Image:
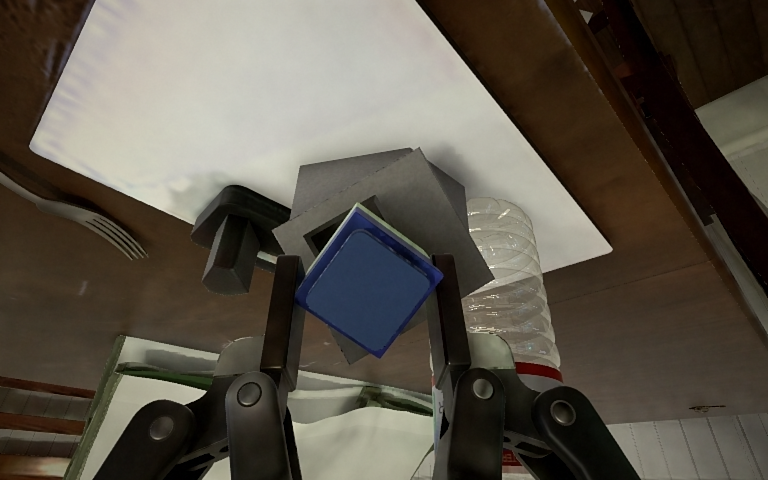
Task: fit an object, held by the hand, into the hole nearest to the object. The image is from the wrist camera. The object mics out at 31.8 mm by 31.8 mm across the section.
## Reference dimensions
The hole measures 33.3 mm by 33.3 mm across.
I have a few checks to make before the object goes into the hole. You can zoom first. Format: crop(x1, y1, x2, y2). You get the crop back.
crop(260, 150, 480, 370)
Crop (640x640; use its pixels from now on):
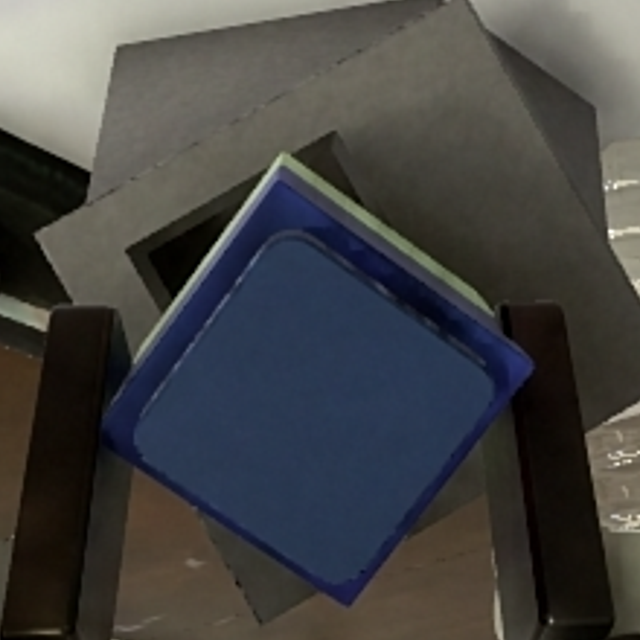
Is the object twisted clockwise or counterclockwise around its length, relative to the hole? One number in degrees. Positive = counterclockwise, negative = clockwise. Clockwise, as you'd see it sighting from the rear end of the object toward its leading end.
24
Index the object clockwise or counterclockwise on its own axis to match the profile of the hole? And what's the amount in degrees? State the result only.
Clockwise, 24°
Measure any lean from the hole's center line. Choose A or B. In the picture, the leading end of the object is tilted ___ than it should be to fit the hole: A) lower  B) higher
B
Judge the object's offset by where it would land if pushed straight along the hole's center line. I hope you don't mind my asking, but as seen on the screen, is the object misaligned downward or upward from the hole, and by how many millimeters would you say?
Downward, 3.3 mm
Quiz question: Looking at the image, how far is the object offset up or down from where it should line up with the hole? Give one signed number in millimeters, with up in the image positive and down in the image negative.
-3.3 mm
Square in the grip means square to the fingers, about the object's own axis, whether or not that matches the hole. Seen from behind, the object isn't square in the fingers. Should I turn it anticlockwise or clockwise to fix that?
anticlockwise
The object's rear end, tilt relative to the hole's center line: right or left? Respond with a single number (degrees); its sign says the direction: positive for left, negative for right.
0
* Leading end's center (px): (310, 319)
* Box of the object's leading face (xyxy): [141, 150, 478, 479]
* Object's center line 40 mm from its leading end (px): (314, 406)
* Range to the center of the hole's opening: 15.8 cm
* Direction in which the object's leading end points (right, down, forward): [-0.05, -0.17, 0.98]
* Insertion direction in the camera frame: [-0.05, 0.02, 1.00]
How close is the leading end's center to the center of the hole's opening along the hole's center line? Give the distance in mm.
Can't tell exactly from nearly end-on: about 0 to 10 mm. A look from the side would settle it.
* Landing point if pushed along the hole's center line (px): (309, 317)
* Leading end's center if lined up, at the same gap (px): (290, 294)
